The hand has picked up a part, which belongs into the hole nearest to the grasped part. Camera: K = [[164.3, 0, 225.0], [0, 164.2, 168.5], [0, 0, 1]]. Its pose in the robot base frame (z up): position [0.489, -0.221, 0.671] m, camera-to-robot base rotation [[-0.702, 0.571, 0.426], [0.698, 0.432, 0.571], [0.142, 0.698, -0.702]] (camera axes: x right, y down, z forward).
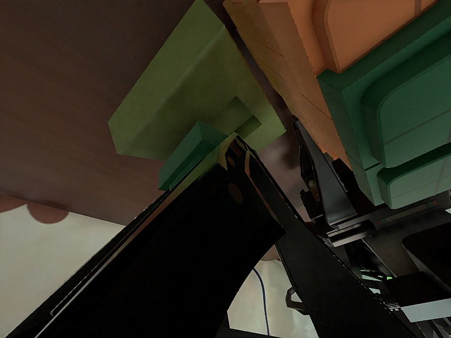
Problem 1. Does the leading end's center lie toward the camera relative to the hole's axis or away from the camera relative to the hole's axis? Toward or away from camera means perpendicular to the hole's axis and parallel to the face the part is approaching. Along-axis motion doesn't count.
Toward
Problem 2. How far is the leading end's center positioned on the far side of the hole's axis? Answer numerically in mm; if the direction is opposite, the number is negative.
-8.5
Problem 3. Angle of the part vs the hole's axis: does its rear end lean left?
Yes
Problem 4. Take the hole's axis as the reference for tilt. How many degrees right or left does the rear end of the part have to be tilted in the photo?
11° right.
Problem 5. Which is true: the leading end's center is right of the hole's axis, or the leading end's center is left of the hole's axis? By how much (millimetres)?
12.7 mm left
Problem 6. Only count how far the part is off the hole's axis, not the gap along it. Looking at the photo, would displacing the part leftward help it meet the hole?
No
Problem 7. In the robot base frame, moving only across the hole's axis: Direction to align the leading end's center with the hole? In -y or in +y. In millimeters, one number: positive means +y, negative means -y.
+11.6
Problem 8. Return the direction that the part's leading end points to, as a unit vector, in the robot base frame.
[-0.06, -0.17, -0.98]
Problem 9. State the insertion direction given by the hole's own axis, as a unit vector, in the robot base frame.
[0.00, -0.48, -0.88]
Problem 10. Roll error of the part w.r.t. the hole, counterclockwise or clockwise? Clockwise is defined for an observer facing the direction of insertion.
Counterclockwise
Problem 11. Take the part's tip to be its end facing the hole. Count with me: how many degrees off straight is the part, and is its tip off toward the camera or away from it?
15 degrees, away from the camera.
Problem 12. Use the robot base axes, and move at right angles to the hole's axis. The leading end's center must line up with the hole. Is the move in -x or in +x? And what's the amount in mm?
7.8 mm -x
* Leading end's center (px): [208, 160]
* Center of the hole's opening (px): [224, 135]
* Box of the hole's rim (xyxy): [178, 95, 262, 159]
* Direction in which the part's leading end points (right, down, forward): [-0.22, -0.79, 0.57]
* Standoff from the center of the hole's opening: 11.7 mm
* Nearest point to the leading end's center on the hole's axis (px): [235, 153]
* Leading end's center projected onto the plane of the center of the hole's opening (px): [197, 140]
